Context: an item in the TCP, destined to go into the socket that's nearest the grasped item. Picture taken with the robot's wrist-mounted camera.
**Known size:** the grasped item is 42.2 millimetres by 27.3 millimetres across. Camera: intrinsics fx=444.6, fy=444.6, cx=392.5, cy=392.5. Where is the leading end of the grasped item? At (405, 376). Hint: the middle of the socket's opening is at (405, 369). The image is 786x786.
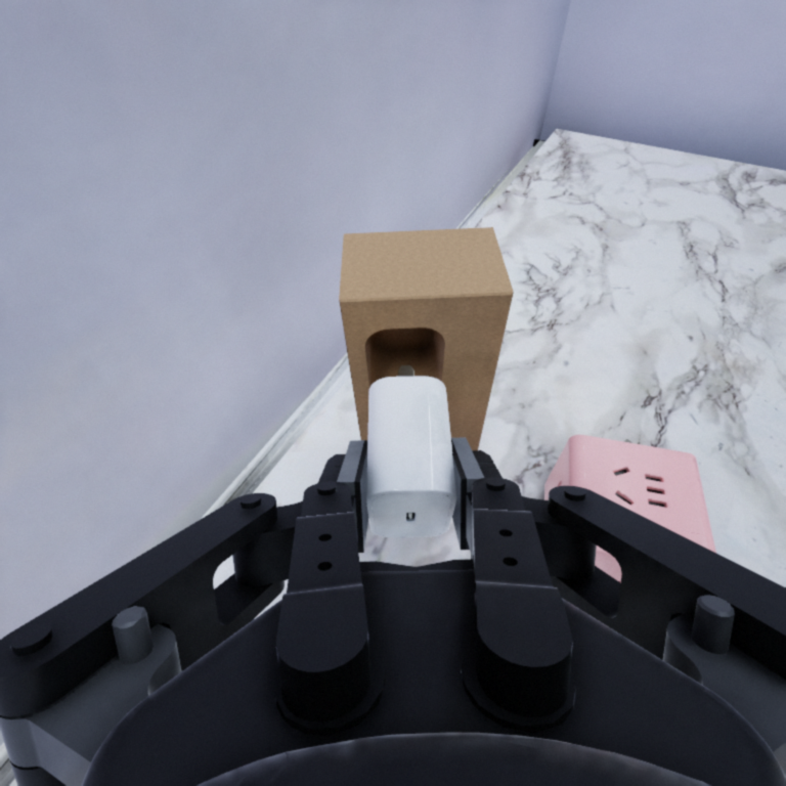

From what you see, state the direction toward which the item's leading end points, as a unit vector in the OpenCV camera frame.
[-0.01, -0.81, 0.58]
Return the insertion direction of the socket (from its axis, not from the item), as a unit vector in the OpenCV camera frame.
[-0.03, -0.78, 0.63]
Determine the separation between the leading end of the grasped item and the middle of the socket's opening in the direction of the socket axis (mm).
6.2
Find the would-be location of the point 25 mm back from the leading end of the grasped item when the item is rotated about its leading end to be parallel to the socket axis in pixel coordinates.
(408, 428)
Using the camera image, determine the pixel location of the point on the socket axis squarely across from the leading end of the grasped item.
(406, 381)
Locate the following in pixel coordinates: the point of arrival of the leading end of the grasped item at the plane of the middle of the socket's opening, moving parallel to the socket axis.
(404, 364)
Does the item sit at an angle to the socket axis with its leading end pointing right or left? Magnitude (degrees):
1° right
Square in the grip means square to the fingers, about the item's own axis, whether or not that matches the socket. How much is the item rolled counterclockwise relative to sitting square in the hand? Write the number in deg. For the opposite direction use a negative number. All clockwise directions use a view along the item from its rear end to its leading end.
-1
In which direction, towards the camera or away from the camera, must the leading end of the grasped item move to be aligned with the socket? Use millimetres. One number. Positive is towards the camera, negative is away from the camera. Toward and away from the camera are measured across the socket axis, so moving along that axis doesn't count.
-3.1
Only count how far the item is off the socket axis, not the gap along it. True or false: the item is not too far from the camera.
True
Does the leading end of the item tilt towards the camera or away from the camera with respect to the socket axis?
Towards
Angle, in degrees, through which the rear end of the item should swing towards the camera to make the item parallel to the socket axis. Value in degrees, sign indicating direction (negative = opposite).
+3
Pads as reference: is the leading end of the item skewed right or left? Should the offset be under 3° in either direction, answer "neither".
neither
